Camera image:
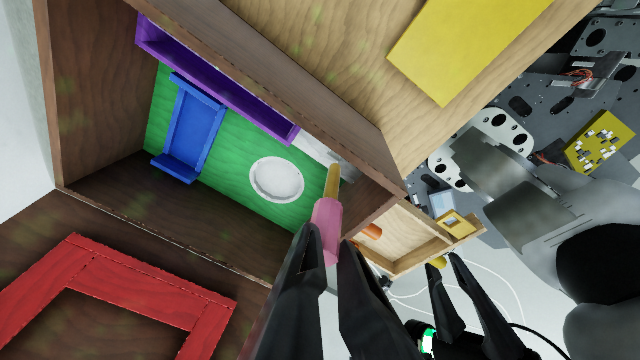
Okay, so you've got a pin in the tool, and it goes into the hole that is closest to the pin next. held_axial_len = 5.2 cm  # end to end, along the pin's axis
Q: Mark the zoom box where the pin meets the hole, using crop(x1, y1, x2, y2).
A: crop(270, 120, 370, 220)
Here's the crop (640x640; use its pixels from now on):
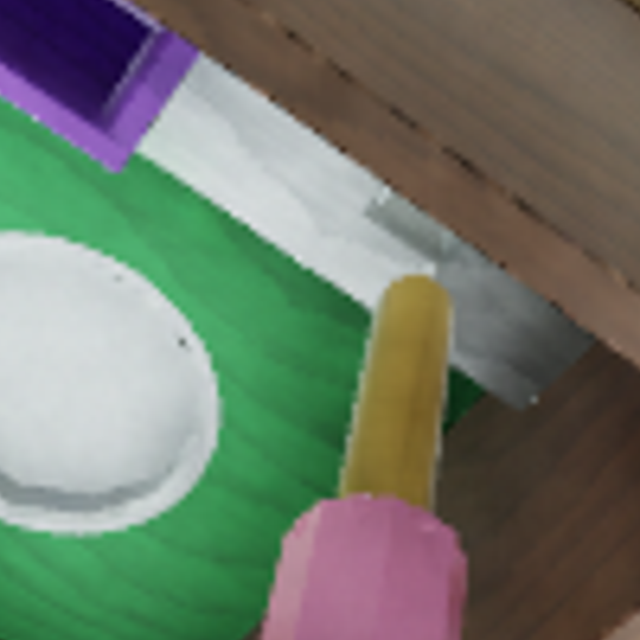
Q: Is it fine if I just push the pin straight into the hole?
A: Not yet. Tilt the pin's back end 2.3 degrees right and 7.8 degrees towards the camera, pivoting on its leading end. Shift the pin 0.8 mm right and 2.3 mm towards the camera. Then slide it straight in.
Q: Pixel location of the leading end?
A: (418, 287)
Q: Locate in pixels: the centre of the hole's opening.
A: (435, 205)
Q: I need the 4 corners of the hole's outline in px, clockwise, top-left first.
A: (426, 143), (502, 198), (442, 264), (369, 213)
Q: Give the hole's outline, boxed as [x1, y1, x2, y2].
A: [369, 143, 502, 264]
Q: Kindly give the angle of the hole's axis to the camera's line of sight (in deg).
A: 24.9 degrees
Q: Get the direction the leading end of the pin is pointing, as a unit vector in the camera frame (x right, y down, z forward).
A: [0.15, -0.64, 0.75]
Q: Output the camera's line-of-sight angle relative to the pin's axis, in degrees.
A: 36.3 degrees
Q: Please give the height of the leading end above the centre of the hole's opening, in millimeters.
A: 10.8 mm
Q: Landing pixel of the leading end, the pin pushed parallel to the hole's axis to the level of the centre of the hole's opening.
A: (424, 229)
